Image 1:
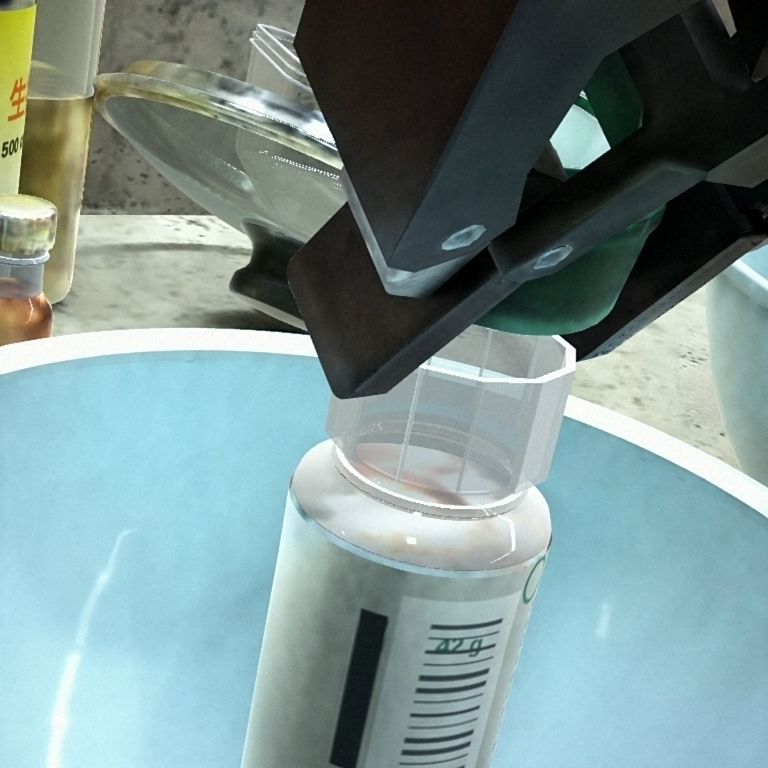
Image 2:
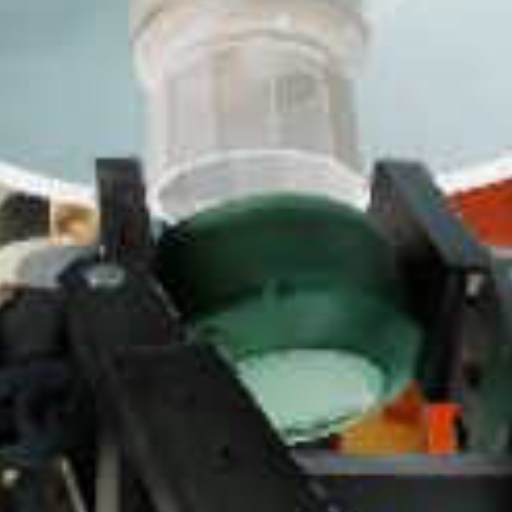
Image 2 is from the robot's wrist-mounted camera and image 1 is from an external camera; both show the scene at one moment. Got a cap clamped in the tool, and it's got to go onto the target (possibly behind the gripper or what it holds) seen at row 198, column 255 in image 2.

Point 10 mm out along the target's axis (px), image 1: [476, 269]
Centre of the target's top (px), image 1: [462, 334]
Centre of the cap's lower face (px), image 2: [258, 270]
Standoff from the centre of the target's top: 12 mm
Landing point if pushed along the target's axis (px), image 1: [463, 334]

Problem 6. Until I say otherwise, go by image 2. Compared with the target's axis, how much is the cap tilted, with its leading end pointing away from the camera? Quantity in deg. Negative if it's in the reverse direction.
+14.2
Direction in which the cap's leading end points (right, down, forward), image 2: [-0.06, -0.75, 0.66]
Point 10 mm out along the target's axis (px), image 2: [258, 255]
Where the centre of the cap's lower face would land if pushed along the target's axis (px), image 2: [254, 197]
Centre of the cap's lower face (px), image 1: [482, 253]

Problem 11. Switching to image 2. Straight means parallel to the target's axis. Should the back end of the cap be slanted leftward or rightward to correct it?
It should be slanted leftward.

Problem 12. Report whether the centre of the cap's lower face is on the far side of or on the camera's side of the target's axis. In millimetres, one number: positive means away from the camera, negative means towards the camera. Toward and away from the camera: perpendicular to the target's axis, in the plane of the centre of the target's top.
0

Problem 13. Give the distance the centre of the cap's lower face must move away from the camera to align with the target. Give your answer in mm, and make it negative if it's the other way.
0
